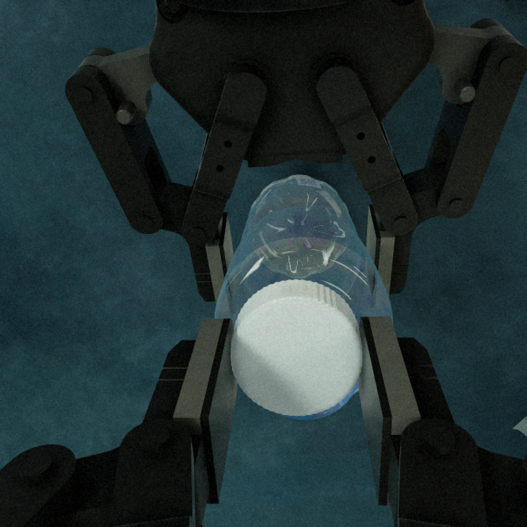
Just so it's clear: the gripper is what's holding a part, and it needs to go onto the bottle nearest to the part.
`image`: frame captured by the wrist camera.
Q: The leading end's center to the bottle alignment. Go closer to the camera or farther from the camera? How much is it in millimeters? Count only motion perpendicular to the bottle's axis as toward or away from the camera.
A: 11.4 mm farther
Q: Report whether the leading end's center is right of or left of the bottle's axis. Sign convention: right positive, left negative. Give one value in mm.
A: -2.0
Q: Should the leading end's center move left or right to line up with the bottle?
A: right
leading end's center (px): (296,338)
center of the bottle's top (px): (305,374)
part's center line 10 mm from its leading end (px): (296,356)
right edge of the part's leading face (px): (359,336)
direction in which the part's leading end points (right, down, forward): [0.05, -0.30, 0.95]
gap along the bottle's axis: 2.3 mm
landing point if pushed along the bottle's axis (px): (296,334)
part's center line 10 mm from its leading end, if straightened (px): (296,355)
